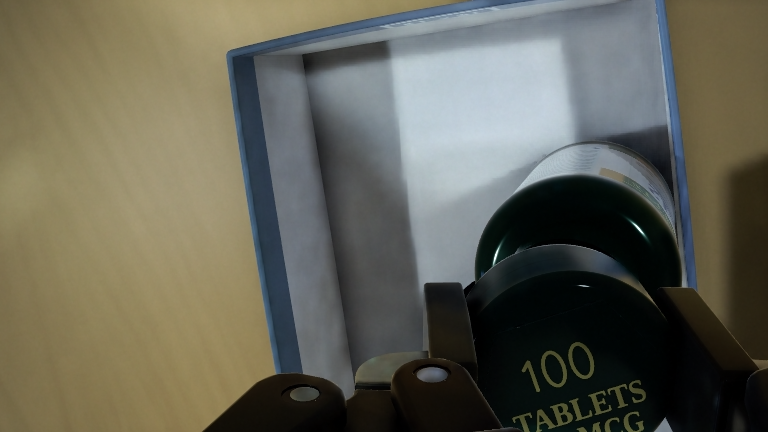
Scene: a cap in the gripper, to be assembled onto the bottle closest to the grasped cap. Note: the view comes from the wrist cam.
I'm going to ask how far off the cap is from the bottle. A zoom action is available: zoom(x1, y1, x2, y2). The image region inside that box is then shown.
zoom(320, 102, 650, 432)
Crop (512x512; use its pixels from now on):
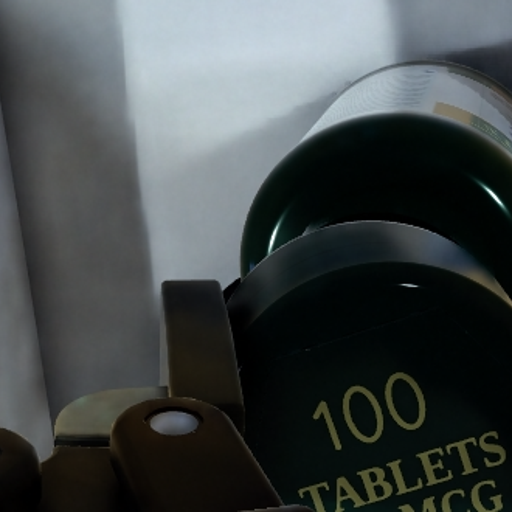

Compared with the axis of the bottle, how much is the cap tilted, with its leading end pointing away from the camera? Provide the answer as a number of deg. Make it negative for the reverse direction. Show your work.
Leading end at (364, 364)
10 mm back along its center line: (376, 399)
If it were straight, that would be at (355, 391)
The difference has a component of 2.0 px farther from the camera
At about 7.73 px/mm, that's 2.0 / 7.73 = 0.3 mm
Its rear end leans asin(0.3 / 10) = 2° that way, so its leading end points closer to the camera
So: -2

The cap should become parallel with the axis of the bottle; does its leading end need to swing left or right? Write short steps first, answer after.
Leading end at (364, 364)
10 mm back along its center line: (376, 399)
If it were straight, that would be at (355, 391)
The difference has a component of 22.4 px right
At about 8.5 px/mm, that's 22.4 / 8.5 = 2.6 mm
Its rear end leans asin(2.6 / 10) = 15° that way, so its leading end points left
So: right
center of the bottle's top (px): (379, 318)
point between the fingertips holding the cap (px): (361, 351)
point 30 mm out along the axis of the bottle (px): (356, 390)

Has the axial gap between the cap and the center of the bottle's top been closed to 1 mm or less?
no
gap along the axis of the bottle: 20.0 mm
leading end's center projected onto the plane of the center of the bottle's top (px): (378, 318)
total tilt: 15°
